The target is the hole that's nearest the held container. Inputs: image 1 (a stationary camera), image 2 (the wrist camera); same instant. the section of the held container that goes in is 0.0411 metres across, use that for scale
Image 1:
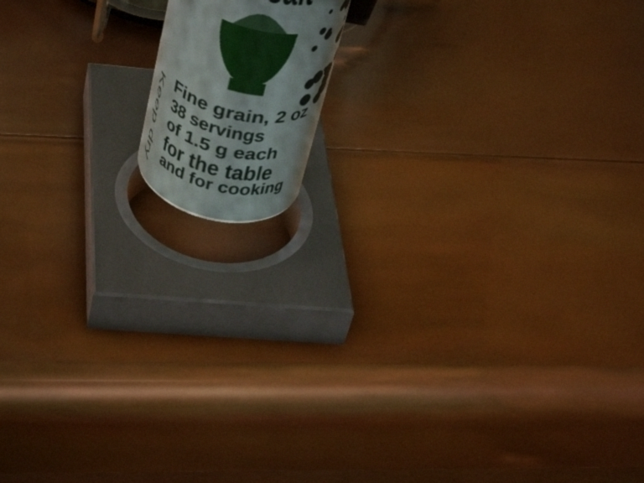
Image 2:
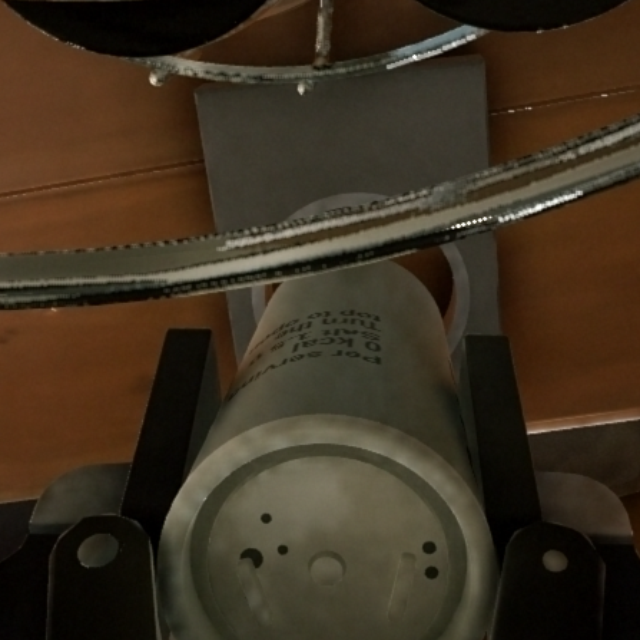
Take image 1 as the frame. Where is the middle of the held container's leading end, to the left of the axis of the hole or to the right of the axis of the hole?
left
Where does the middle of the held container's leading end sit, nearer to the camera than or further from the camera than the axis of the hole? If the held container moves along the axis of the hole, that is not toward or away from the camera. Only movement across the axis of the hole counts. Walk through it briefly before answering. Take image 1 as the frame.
Image 1: leading end at (218, 173), hole at (214, 200)
Image 2: leading end at (352, 340), hole at (360, 298)
Let g be the gap along the axis, d the offset away from image 1's camera, and s the offset to the right in image 1
s ≈ -0.6 mm
In image 1 it looks 6.8 mm out along the axis: 0.74 g + 0.67 d = 6.8
In image 2 it looks 9.4 mm out along the axis: 0.35 g - 0.94 d + 0.01 s = 9.4
Solving: g = 13.6 mm, d = -4.9 mm
Final answer: nearer
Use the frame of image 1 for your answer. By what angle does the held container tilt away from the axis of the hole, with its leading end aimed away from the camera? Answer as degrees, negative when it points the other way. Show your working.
If it were straight, the held container would be seen about 49° from end-on
It's seen about 55° from end-on
Its back end leans 55 - 49 = 6° further from the camera, so its leading end points nearer to the camera
Final answer: -6
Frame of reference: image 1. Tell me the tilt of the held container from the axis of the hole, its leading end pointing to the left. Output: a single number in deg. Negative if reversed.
0
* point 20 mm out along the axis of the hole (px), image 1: (228, 142)
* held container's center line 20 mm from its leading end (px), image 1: (234, 108)
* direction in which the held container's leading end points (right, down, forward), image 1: [-0.23, 0.77, 0.60]
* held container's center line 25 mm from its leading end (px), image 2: (348, 379)
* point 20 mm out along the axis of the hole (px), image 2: (356, 331)
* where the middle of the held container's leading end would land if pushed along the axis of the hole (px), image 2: (355, 318)
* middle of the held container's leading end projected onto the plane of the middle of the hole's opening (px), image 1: (209, 213)
